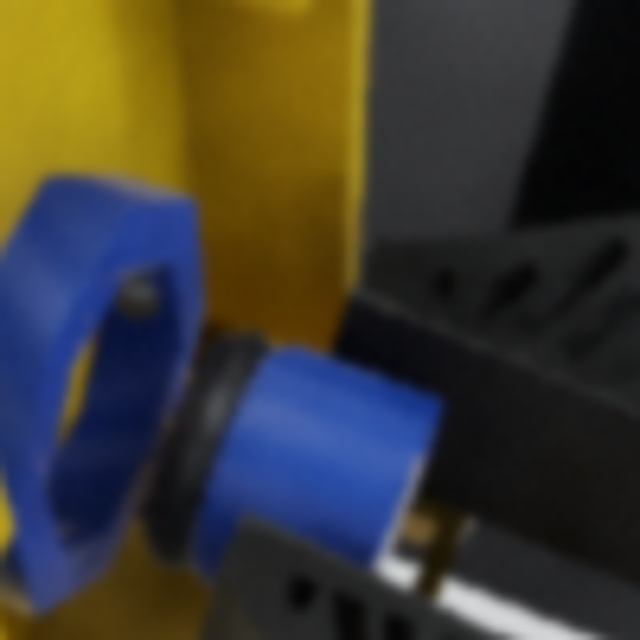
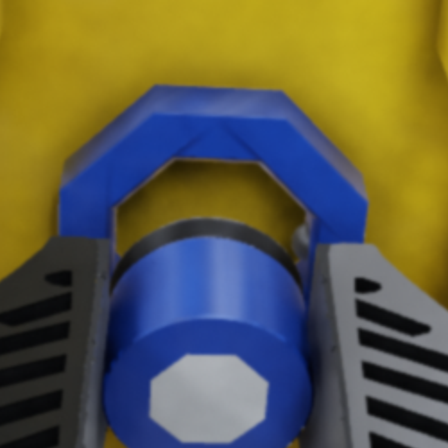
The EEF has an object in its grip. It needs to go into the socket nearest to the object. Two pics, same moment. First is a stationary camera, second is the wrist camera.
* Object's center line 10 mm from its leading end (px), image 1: (294,482)
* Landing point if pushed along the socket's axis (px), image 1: (114,416)
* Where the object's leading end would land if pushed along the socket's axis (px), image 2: (205,255)
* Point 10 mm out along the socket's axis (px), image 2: (211,298)
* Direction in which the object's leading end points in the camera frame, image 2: [-0.05, -0.55, 0.83]
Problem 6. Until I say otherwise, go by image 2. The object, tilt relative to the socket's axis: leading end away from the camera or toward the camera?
Toward
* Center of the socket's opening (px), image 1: (117,408)
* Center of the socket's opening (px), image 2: (210,253)
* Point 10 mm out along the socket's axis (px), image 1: (223,444)
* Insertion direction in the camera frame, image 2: [-0.05, -0.47, 0.88]
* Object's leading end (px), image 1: (186,440)
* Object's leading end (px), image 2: (205,285)
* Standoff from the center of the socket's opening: 6.8 mm
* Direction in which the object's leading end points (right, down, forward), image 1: [-0.93, -0.36, 0.05]
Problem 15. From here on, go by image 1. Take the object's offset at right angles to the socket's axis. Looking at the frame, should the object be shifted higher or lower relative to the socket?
Higher
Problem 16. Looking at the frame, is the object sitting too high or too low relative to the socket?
Too low
